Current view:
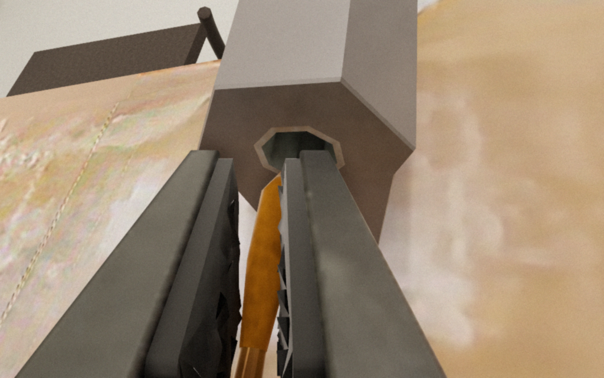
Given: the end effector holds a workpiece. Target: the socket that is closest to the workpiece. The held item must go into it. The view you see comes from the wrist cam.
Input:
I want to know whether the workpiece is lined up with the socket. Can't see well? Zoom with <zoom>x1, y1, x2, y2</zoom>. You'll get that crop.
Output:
<zoom>180, 70, 480, 370</zoom>
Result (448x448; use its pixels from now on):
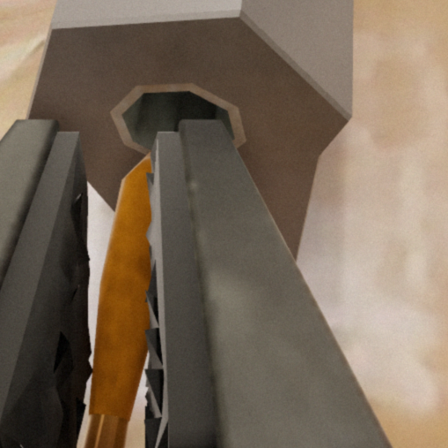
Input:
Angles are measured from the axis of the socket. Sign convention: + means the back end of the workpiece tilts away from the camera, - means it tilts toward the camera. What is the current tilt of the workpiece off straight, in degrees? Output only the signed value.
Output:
+7
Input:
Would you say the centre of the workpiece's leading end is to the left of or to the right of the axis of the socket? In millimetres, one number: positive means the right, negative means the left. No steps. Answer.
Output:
-2
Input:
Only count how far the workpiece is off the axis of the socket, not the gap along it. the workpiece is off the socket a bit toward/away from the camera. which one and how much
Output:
away, 4 mm
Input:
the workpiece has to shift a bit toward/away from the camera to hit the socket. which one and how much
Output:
toward, 4 mm
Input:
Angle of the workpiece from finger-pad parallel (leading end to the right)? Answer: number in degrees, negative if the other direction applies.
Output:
9
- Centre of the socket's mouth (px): (178, 126)
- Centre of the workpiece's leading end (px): (156, 145)
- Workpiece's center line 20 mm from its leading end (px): (126, 317)
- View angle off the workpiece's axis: 62 degrees
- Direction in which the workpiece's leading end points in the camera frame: [0.14, -0.89, 0.44]
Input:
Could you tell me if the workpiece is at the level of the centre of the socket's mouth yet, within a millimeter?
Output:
Yes
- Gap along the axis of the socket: 0 mm
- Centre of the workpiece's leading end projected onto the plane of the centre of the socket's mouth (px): (157, 142)
